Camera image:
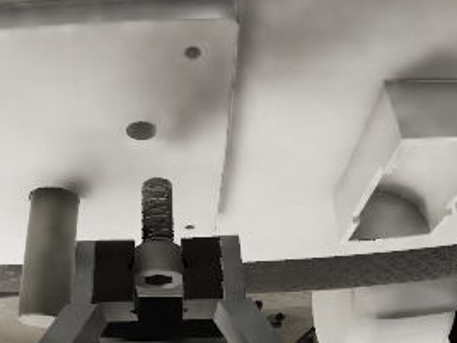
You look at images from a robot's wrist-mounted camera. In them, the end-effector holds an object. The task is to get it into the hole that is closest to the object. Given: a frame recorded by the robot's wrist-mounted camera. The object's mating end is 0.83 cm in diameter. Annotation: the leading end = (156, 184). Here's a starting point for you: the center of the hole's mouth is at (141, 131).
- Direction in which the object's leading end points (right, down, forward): [0.00, -0.78, 0.63]

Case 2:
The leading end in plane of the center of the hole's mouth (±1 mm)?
No
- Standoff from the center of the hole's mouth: 10.2 mm
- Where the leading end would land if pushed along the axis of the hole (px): (156, 153)

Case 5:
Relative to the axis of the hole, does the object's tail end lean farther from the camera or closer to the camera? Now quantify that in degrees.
Closer, 3°

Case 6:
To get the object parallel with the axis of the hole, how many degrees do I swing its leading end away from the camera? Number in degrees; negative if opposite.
-3

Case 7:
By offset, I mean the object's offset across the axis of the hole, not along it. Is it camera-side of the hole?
No.

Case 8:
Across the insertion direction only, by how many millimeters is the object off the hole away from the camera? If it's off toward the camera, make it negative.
+10.8 mm

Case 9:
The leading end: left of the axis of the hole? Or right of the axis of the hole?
Right

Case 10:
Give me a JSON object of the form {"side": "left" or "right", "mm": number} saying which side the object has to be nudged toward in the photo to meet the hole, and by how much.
{"side": "left", "mm": 4.1}
